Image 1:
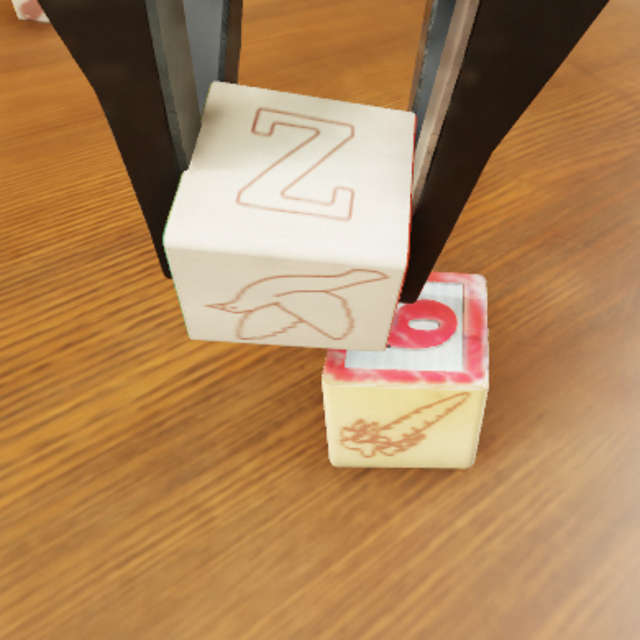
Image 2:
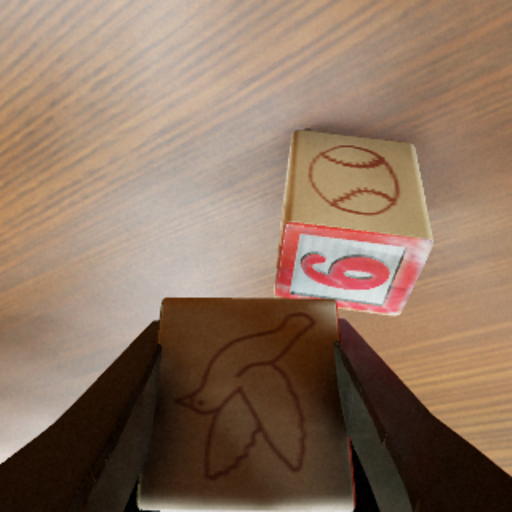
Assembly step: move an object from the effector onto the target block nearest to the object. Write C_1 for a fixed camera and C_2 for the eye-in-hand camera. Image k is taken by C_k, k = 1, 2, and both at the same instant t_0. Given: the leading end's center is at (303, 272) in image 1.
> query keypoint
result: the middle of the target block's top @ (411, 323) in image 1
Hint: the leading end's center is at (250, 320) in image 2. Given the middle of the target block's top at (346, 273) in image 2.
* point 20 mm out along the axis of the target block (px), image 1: (415, 249)
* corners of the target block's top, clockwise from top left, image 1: (342, 264), (486, 272), (490, 389), (319, 384)
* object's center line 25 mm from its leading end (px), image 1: (305, 184)
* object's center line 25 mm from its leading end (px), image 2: (247, 475)
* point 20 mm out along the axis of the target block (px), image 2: (349, 367)
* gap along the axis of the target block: 13.2 mm
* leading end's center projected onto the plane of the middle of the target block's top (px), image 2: (257, 263)
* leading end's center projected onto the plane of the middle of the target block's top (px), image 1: (308, 321)
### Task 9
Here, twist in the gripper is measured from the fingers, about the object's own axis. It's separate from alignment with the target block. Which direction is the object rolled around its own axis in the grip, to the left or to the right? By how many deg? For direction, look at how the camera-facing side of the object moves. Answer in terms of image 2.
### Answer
left, 0.3°
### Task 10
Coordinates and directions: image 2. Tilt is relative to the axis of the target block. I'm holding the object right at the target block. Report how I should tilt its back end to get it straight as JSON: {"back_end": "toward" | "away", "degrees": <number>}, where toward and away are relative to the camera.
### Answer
{"back_end": "toward", "degrees": 12.5}
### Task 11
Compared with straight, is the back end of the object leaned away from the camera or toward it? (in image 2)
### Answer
Away from the camera
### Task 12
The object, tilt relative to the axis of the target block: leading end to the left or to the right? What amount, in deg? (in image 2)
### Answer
left, 5.9°
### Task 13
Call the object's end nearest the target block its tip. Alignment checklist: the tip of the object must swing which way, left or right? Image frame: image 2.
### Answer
right
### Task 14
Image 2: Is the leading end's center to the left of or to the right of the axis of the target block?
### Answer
left
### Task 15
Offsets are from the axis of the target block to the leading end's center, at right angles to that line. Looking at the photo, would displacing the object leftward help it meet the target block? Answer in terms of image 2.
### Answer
No
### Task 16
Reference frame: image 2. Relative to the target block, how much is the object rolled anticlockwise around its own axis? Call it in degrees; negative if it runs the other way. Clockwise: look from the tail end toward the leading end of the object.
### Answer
2.2
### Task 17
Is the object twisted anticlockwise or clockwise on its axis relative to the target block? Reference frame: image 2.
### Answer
anticlockwise
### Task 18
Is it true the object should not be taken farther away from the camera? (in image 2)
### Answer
No
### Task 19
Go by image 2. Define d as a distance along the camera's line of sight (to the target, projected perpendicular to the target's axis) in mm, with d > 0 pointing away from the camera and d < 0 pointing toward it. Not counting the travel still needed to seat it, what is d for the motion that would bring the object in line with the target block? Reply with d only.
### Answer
1.0
